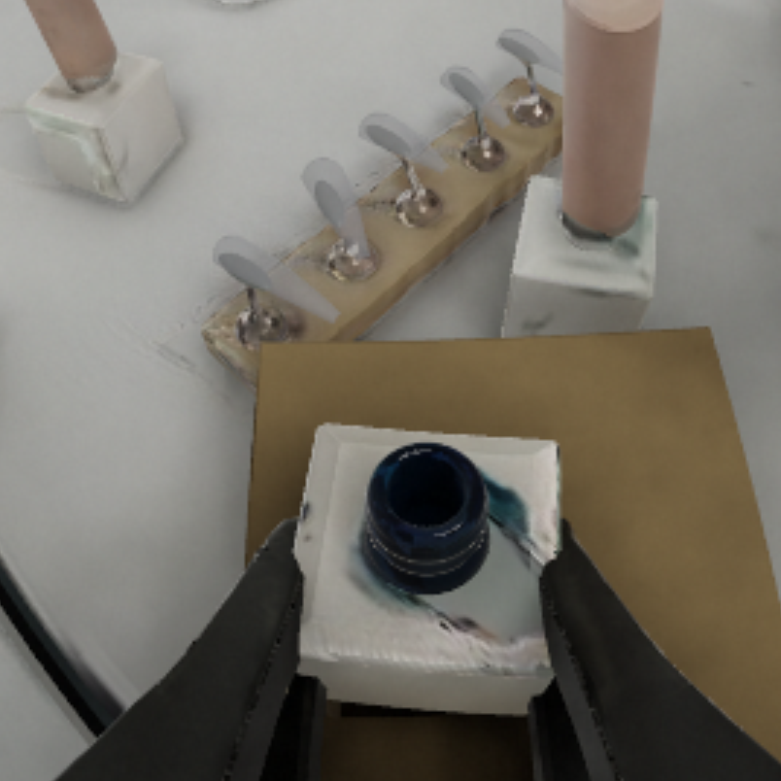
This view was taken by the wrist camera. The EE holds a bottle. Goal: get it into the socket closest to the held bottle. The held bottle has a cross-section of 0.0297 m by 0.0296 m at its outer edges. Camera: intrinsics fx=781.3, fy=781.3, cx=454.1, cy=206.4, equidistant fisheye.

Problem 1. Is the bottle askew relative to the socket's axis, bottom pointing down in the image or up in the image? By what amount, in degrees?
5° down

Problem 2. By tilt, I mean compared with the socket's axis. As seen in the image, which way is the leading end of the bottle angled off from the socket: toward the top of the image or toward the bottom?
bottom

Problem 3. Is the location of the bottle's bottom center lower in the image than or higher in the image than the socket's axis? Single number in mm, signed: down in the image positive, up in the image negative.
0

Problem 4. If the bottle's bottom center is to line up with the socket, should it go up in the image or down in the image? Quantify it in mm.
0 mm

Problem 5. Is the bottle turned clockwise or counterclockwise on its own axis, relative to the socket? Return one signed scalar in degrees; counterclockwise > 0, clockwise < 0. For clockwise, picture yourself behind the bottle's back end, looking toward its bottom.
-8

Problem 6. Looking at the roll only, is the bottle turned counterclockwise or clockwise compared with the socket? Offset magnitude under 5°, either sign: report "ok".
Clockwise

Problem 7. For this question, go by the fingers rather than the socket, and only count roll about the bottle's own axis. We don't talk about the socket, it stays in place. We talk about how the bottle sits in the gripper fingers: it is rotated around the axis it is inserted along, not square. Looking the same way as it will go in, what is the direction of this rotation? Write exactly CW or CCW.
CW

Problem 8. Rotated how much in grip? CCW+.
-6°

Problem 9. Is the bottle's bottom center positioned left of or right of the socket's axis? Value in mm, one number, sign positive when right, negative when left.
0
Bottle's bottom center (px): (429, 611)
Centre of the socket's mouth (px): (432, 611)
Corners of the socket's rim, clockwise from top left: (323, 515), (529, 508), (551, 707), (324, 717)
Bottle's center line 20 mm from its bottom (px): (428, 564)
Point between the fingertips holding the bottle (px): (421, 552)
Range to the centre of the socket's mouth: 11.6 cm
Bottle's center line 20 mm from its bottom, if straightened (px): (431, 576)
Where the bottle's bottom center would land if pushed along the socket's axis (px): (429, 613)
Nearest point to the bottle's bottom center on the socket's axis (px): (432, 609)
